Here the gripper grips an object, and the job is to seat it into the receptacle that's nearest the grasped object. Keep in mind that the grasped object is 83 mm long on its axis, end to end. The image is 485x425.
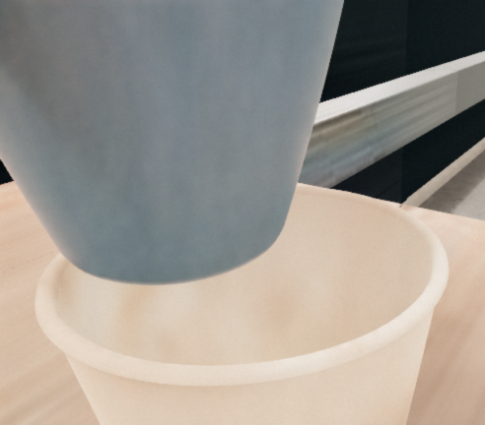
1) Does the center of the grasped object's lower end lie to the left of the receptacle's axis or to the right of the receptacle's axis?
Left
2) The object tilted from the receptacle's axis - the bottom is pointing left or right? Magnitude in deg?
Left, 2°
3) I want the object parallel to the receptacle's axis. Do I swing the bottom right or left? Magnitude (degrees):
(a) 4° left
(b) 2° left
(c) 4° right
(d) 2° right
d
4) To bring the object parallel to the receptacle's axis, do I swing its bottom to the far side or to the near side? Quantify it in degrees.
Near side, 7°
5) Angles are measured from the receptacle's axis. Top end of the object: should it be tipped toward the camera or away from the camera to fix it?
away
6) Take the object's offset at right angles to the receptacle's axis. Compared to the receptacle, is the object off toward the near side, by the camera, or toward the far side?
Toward the far side, 7.1 mm.
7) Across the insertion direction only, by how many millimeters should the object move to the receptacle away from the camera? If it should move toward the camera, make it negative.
-7.1 mm
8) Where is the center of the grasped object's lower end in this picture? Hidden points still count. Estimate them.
[178, 227]
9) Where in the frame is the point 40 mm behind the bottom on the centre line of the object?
[158, 53]
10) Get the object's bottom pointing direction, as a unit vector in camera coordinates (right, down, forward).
[-0.08, 0.87, 0.48]
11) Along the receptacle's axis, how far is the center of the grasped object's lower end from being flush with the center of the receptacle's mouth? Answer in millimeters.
4.4 mm
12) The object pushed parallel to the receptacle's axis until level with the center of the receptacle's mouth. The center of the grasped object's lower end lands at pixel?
[181, 244]
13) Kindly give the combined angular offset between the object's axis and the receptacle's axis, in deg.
7°
